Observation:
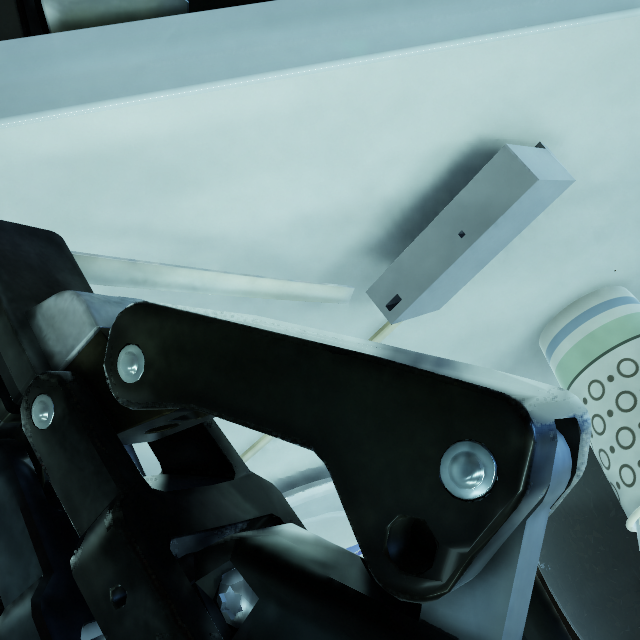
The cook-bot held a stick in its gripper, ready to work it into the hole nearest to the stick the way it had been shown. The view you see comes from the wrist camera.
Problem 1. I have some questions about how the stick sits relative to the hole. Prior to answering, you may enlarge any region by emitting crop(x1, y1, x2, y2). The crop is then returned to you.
crop(310, 250, 430, 370)
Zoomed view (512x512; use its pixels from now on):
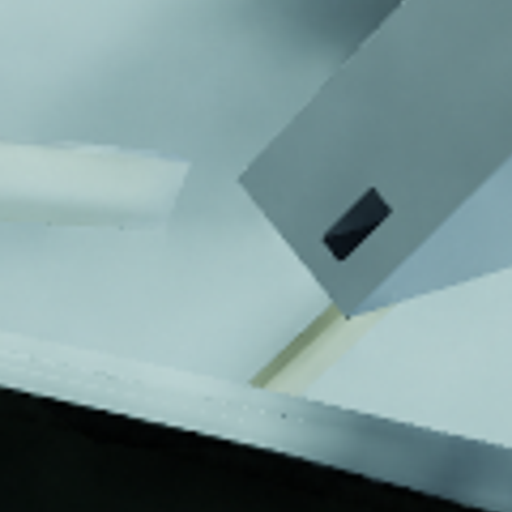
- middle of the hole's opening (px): x=356, y=225
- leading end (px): x=166, y=191
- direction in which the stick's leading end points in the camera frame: [0.50, 0.02, 0.87]
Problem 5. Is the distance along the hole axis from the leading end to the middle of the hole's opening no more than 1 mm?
no
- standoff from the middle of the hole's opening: 0.0333 m
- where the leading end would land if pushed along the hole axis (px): x=358, y=148
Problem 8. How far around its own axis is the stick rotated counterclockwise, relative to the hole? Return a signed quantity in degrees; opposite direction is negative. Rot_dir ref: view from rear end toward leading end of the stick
+26
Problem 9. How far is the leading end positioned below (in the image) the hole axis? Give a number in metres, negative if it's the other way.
-0.0069
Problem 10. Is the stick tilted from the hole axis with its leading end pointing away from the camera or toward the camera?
away
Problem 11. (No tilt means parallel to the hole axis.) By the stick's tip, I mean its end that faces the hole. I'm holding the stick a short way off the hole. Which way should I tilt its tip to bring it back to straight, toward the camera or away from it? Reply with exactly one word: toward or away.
toward
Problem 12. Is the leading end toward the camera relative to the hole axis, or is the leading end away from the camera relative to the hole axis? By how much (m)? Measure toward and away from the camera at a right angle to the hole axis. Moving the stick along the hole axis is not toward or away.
toward, 0.0022 m
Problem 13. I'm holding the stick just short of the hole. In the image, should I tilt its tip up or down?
Up
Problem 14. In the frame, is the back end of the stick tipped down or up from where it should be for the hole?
up
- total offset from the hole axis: 0.0072 m
